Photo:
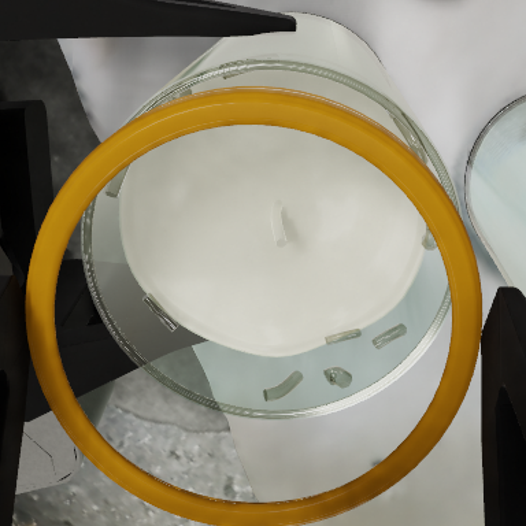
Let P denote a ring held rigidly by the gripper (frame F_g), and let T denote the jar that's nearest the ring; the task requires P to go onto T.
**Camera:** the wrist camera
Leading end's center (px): [253, 314]
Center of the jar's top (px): [270, 254]
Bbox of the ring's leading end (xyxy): [35, 85, 475, 509]
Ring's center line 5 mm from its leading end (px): [251, 323]
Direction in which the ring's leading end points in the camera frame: [0.02, -0.33, 0.94]
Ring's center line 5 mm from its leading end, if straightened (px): [251, 326]
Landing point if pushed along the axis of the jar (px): [257, 286]
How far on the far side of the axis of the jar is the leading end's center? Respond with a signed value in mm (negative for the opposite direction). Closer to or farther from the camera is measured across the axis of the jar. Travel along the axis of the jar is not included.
7
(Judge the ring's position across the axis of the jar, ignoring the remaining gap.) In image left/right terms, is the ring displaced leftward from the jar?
Yes
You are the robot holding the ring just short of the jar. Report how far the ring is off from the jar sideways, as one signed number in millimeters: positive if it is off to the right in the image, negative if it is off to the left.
-1 mm
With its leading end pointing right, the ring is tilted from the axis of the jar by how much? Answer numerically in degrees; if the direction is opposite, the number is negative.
0
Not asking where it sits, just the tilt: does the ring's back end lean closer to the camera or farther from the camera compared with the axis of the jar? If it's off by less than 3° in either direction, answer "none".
Closer
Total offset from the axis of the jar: 7 mm
